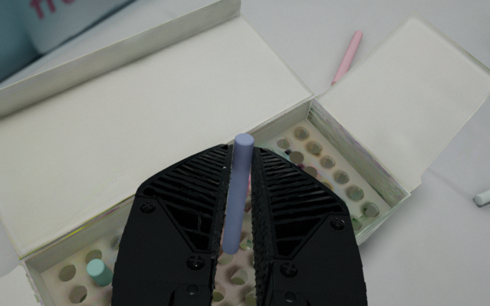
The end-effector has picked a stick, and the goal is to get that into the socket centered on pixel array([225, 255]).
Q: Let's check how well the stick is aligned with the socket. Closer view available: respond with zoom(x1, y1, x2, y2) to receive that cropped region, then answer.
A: zoom(180, 200, 280, 300)
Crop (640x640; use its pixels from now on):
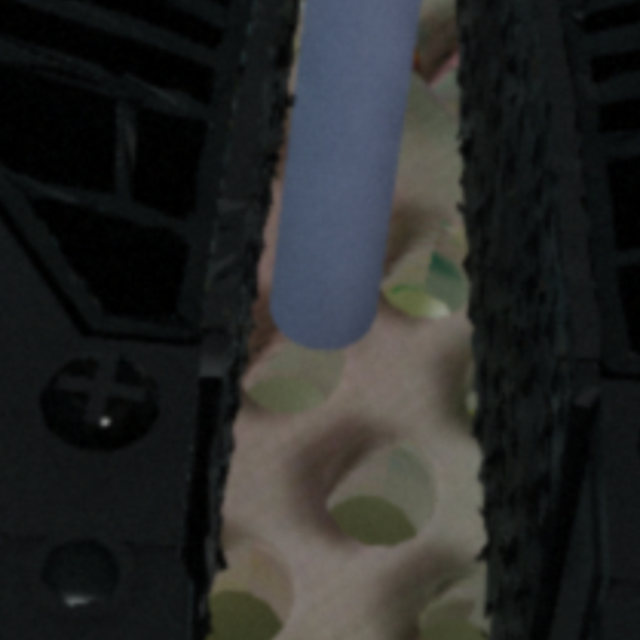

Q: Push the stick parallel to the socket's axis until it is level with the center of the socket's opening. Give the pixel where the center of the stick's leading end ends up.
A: (321, 314)

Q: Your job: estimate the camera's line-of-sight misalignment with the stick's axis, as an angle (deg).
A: 37

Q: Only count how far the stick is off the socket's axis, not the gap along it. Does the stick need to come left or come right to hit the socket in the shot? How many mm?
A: Left, 2 mm

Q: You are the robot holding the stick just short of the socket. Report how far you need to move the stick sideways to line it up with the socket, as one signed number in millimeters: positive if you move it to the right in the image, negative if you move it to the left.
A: -2 mm

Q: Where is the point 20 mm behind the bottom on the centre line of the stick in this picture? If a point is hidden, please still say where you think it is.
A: (344, 140)

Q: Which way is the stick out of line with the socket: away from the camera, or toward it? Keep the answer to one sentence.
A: It is out of line away from the camera.

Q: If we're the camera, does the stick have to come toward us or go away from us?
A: toward us

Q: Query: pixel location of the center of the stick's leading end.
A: (323, 305)

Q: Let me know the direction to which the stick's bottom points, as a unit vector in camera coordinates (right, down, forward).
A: [-0.10, 0.77, 0.63]

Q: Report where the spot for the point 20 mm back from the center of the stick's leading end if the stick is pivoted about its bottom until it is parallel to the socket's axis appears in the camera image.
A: (335, 219)

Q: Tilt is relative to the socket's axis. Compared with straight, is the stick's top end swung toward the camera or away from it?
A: The top end is swung away from the camera.

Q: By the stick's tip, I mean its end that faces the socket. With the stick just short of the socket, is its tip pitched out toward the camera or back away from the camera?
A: Out toward the camera

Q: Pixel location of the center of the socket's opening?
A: (290, 358)
